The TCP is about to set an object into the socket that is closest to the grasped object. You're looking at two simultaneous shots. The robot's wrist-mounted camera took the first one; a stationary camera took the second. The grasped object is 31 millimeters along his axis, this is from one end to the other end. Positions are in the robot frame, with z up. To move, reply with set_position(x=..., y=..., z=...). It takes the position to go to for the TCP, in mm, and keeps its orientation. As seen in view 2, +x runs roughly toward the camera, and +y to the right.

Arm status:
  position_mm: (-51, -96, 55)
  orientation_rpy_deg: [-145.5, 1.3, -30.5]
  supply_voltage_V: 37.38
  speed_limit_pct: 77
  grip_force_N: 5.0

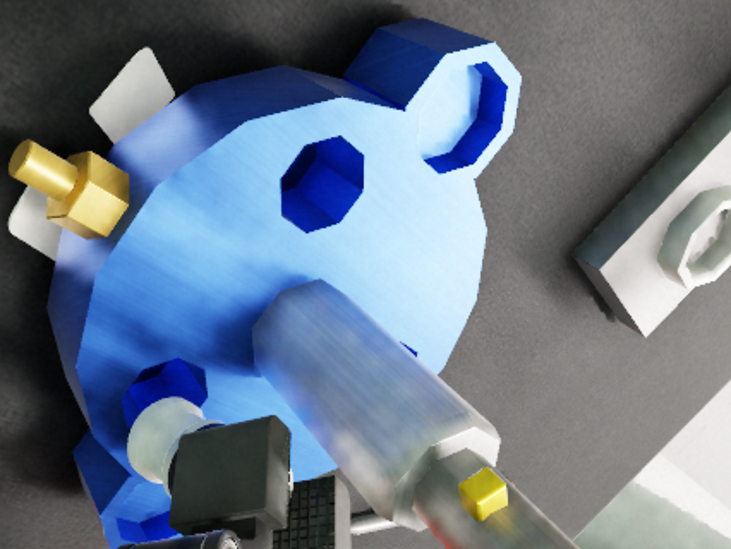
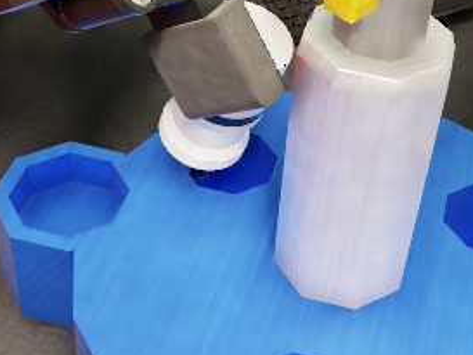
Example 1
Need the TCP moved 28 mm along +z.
set_position(x=-51, y=-96, z=83)
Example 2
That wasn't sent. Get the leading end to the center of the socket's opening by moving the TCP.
set_position(x=-50, y=-90, z=50)
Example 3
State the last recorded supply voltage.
37.38 V
